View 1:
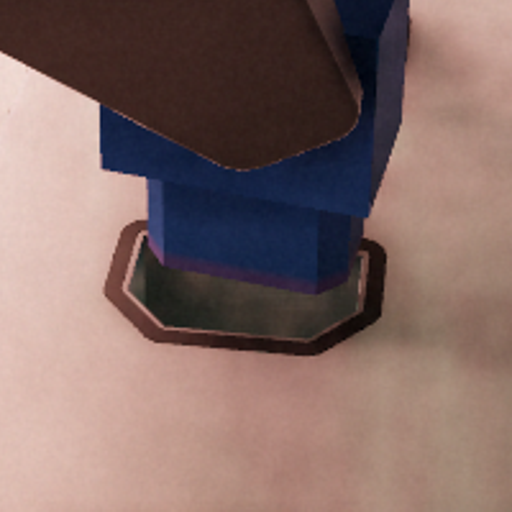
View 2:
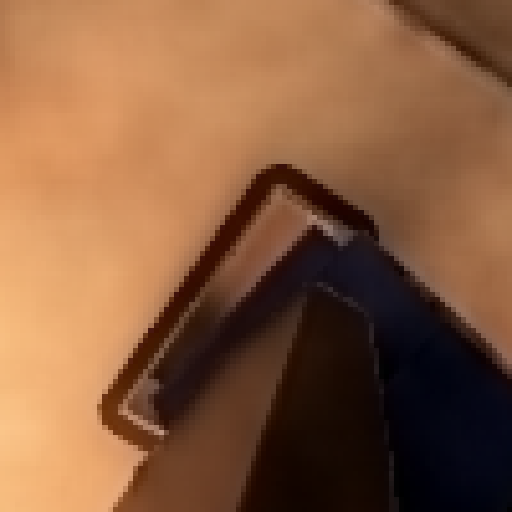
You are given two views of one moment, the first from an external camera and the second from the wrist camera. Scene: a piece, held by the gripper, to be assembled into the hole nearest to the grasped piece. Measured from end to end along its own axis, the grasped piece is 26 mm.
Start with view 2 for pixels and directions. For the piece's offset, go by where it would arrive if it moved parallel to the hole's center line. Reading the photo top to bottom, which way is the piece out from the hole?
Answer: Toward the top
